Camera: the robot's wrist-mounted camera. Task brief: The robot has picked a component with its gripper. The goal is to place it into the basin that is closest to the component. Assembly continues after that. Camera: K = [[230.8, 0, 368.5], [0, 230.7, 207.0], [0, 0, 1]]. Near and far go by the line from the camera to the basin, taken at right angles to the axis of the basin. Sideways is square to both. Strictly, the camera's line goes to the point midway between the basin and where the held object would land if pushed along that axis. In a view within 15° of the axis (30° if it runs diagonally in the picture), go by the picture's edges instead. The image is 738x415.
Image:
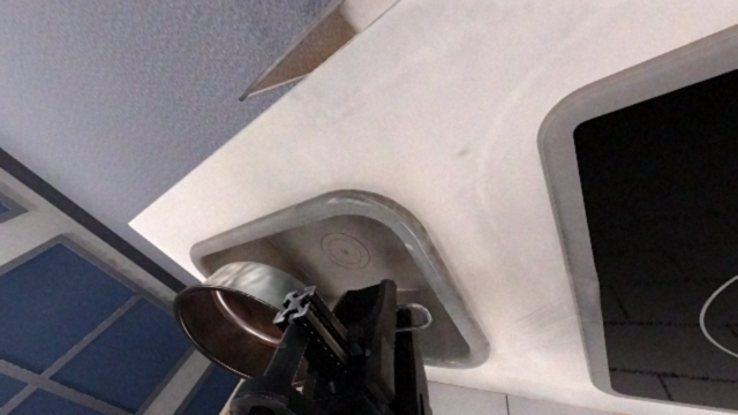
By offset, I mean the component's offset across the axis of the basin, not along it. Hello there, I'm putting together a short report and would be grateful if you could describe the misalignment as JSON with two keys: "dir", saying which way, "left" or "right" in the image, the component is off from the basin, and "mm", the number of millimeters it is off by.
{"dir": "left", "mm": 30.6}
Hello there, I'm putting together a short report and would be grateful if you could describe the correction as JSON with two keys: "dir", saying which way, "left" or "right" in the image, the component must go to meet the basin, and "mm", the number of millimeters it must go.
{"dir": "right", "mm": 30.6}
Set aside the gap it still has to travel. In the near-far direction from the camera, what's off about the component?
It's too near the camera.
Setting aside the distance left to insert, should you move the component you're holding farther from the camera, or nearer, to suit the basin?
Farther
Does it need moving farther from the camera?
Yes.
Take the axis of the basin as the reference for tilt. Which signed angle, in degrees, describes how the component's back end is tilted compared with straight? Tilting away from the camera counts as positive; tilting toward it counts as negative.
-11.5°
